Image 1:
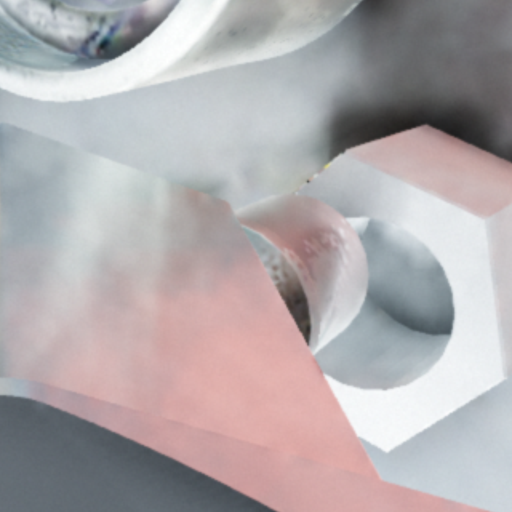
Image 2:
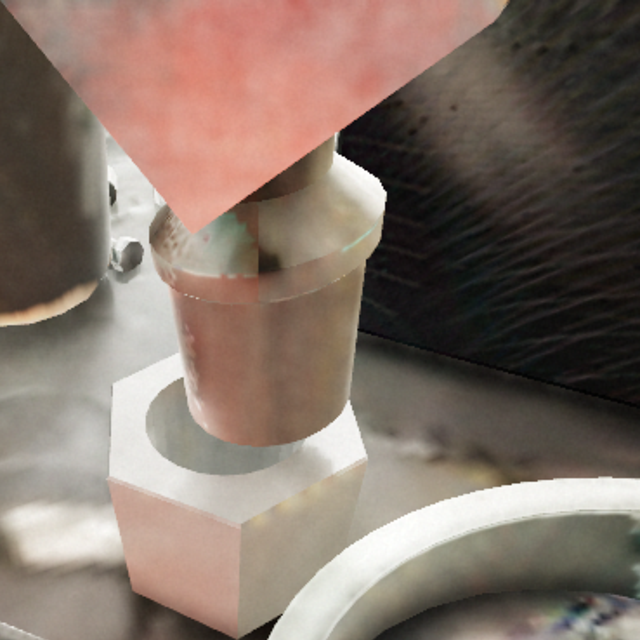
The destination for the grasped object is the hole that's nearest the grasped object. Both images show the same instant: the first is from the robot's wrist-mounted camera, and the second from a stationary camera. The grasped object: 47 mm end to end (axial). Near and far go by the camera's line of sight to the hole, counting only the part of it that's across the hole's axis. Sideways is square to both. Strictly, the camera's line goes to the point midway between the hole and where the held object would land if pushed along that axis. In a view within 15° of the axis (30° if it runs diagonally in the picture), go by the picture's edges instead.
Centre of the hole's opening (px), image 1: (365,305)
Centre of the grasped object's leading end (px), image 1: (292,270)
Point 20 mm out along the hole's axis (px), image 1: (300,346)
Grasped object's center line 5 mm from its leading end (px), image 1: (277,278)
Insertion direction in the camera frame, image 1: [0.46, -0.21, 0.86]
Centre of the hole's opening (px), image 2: (226,416)
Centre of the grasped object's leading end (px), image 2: (266,390)
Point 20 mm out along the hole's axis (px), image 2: (226,297)
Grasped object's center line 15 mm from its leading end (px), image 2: (262,286)
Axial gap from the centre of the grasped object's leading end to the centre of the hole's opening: 11 mm
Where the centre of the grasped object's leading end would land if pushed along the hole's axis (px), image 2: (262,449)
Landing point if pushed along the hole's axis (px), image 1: (327,252)
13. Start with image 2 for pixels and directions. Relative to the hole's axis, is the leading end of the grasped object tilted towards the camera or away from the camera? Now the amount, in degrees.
0.9 deg away
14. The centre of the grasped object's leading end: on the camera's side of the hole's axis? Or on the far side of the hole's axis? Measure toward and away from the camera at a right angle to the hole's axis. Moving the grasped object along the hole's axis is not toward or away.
Camera's side
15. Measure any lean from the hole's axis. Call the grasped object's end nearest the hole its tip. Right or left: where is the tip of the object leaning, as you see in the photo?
right
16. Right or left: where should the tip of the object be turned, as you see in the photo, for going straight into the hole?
left
